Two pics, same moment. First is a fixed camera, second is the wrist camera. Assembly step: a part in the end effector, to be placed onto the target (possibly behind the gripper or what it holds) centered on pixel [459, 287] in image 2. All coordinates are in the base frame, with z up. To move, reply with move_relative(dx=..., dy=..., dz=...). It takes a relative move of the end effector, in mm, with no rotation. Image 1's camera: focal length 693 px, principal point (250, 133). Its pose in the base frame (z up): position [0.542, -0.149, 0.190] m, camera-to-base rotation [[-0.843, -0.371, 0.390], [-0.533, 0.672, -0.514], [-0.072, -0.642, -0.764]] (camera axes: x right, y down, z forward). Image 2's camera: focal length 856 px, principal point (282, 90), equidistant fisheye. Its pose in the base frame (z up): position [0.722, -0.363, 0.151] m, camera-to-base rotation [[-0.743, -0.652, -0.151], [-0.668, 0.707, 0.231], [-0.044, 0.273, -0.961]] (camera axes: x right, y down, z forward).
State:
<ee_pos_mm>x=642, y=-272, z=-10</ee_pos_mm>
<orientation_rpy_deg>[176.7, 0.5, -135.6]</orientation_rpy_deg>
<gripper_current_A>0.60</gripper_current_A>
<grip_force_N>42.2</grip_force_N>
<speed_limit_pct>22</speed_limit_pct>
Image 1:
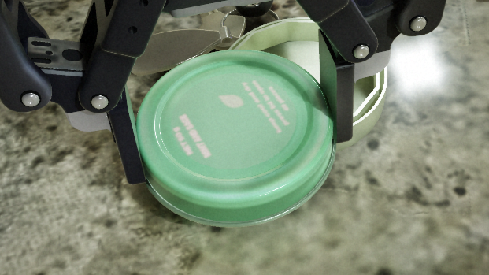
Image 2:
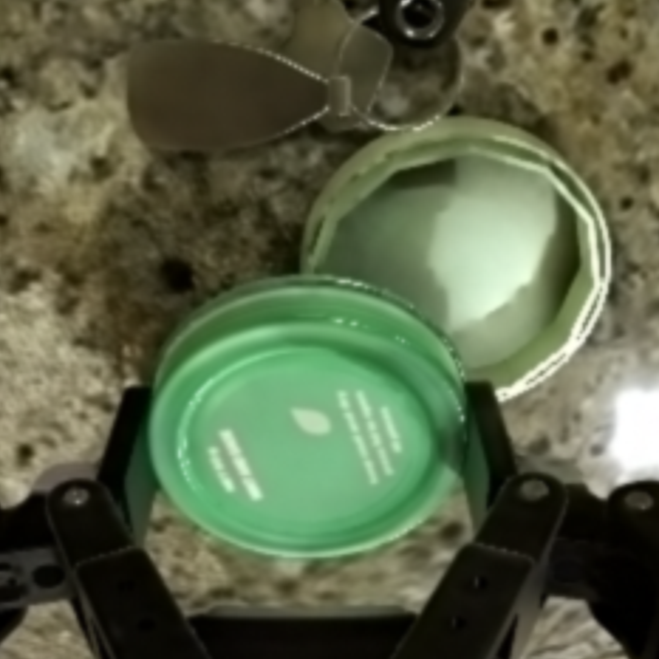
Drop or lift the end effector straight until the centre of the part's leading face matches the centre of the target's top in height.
move_relative(dx=0, dy=0, dz=-1)
